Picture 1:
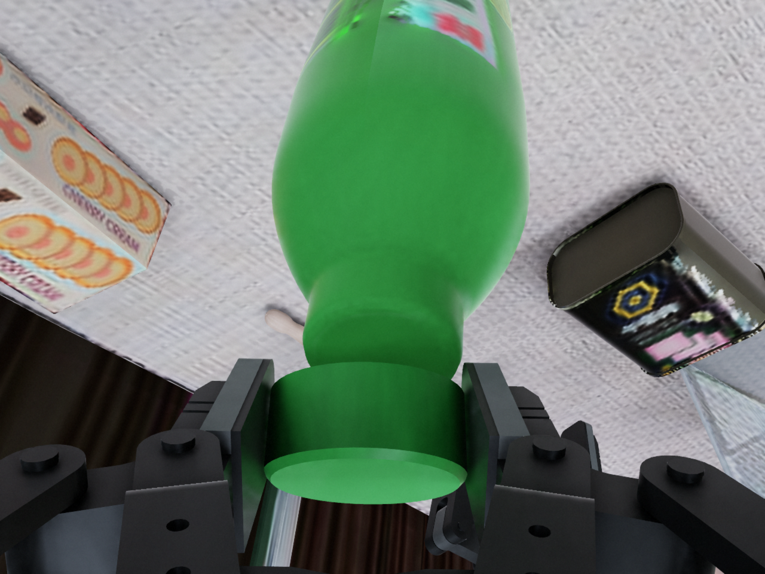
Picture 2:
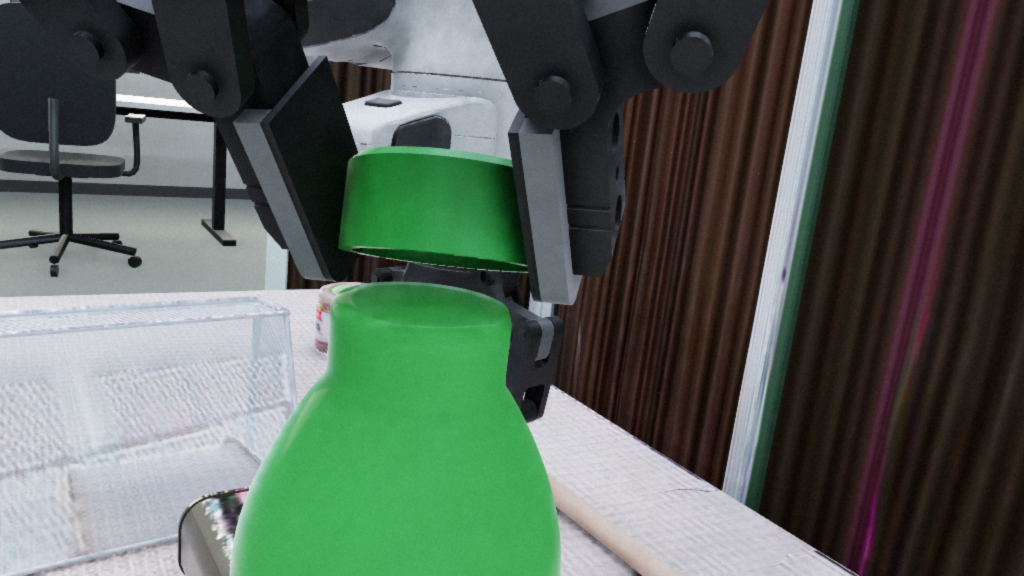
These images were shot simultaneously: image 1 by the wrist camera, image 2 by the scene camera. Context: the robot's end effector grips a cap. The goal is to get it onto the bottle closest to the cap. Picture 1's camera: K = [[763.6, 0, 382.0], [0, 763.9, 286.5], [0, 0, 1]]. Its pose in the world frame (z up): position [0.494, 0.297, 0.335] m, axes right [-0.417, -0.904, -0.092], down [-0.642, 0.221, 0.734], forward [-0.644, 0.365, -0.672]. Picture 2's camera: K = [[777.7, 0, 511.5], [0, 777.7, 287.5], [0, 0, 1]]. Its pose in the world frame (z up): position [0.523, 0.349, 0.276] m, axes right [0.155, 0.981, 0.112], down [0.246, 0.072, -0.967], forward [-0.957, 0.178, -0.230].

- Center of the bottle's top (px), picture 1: [381, 357]
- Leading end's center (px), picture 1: [367, 398]
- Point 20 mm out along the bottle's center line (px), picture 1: [371, 440]
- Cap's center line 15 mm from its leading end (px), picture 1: [365, 471]
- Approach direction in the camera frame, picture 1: [0.09, -0.73, 0.67]
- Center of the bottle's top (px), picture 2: [423, 302]
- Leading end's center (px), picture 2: [445, 260]
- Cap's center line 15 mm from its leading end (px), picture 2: [453, 182]
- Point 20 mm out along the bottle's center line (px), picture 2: [432, 197]
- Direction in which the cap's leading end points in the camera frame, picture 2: [-0.11, 0.99, -0.03]
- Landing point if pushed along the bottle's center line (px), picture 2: [441, 300]
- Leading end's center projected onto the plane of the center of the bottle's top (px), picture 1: [371, 368]
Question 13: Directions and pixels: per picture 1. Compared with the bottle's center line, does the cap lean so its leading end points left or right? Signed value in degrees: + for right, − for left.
-5
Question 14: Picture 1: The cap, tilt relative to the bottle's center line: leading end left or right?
Left
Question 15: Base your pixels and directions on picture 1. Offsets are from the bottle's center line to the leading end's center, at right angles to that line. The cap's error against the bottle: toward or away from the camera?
Away
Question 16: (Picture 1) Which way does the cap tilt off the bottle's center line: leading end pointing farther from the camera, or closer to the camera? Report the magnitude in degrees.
Closer, 14°
